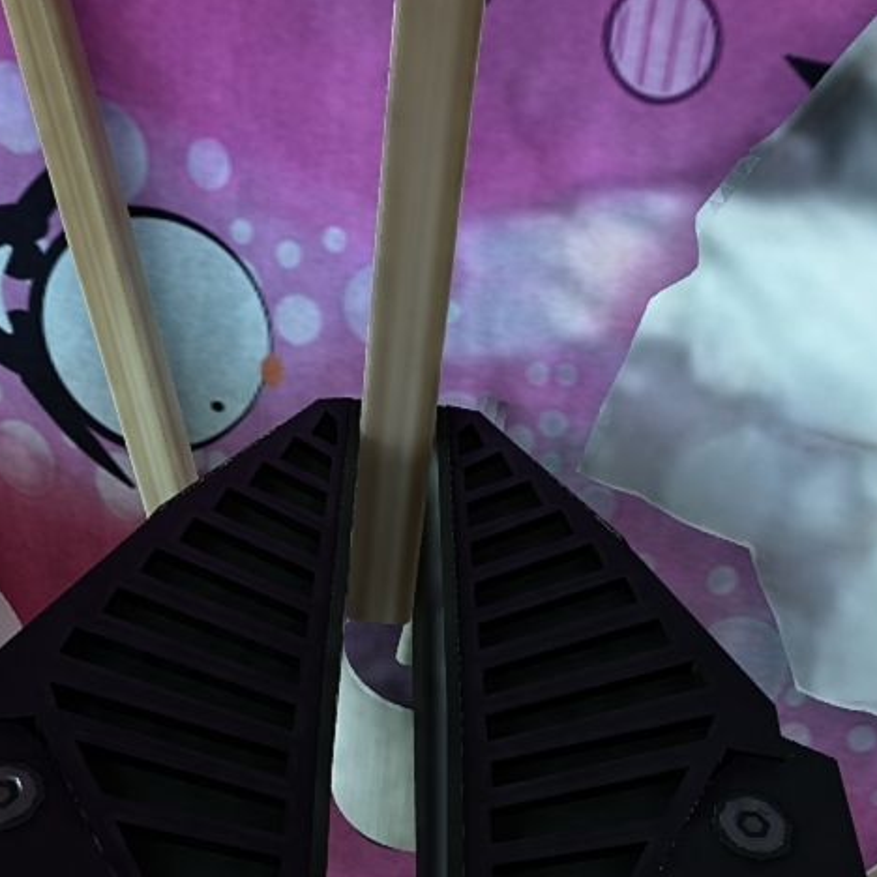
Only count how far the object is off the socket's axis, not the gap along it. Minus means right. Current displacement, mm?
7 mm

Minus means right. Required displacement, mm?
-7 mm

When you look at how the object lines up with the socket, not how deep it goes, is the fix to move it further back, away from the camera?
No

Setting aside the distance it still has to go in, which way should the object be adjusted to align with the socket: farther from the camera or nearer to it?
Nearer

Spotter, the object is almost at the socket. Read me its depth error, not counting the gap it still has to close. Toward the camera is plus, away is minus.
-1 mm

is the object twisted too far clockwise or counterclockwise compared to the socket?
counterclockwise

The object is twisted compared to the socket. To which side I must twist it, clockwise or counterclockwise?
Clockwise

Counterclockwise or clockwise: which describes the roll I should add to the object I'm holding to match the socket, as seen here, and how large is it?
Clockwise, 6°.

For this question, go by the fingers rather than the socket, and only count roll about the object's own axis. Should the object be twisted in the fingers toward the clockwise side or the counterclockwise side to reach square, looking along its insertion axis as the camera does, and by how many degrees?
the counterclockwise side, 4 degrees

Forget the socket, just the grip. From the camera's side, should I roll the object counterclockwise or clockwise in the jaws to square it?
counterclockwise
